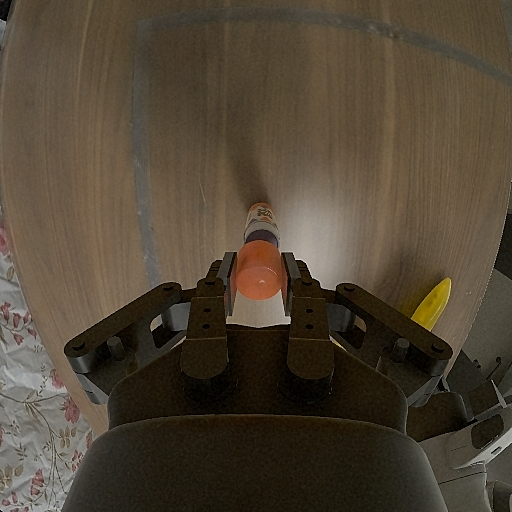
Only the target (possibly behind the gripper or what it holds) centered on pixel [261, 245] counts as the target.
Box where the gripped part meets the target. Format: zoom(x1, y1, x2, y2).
zoom(210, 200, 310, 300)
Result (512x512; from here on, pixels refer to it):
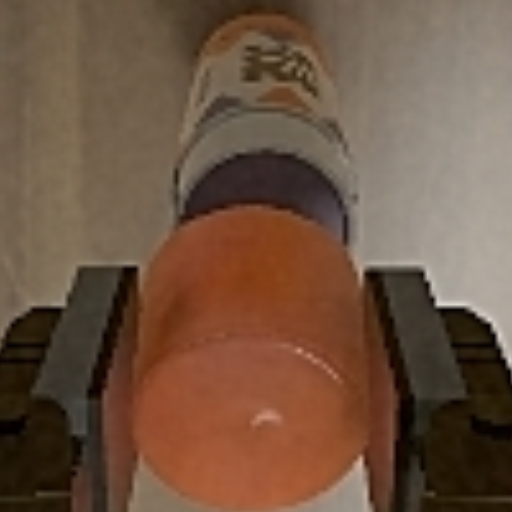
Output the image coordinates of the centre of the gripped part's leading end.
(252,301)
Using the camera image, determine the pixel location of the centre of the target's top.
(264,233)
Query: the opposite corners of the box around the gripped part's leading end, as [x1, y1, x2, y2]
[141, 205, 361, 388]
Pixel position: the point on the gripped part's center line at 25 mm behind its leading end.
(249,431)
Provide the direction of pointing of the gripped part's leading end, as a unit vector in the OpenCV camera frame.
[0.02, -0.55, 0.83]
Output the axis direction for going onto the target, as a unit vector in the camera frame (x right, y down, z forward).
[0.02, -0.36, 0.93]
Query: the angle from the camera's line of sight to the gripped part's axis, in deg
34°
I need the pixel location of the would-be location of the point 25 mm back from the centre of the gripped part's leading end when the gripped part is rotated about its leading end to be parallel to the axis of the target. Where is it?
(250,389)
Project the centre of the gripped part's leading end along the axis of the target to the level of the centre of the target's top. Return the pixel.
(252,255)
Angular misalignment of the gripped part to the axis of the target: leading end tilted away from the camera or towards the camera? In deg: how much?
towards, 12°
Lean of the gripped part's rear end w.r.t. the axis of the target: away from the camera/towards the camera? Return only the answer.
away
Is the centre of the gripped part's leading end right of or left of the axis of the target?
left
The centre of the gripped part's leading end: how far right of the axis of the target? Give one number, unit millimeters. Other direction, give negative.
-1.6
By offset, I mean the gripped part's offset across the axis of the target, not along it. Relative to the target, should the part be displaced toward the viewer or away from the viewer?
Toward the viewer
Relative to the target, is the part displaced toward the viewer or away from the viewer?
Away from the viewer
